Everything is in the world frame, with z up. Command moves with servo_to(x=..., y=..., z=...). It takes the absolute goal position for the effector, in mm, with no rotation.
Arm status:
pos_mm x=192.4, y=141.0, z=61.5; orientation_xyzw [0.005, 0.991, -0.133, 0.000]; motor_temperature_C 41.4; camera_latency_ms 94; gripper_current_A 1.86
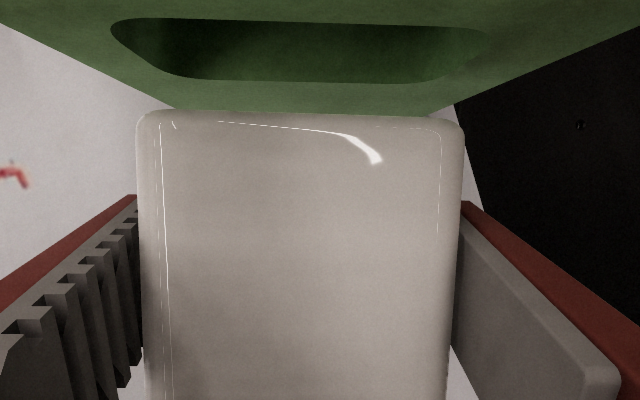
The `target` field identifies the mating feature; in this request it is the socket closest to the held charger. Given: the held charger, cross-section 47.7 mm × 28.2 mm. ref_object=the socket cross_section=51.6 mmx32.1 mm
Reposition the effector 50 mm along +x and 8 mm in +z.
servo_to(x=242.4, y=141.0, z=69.5)
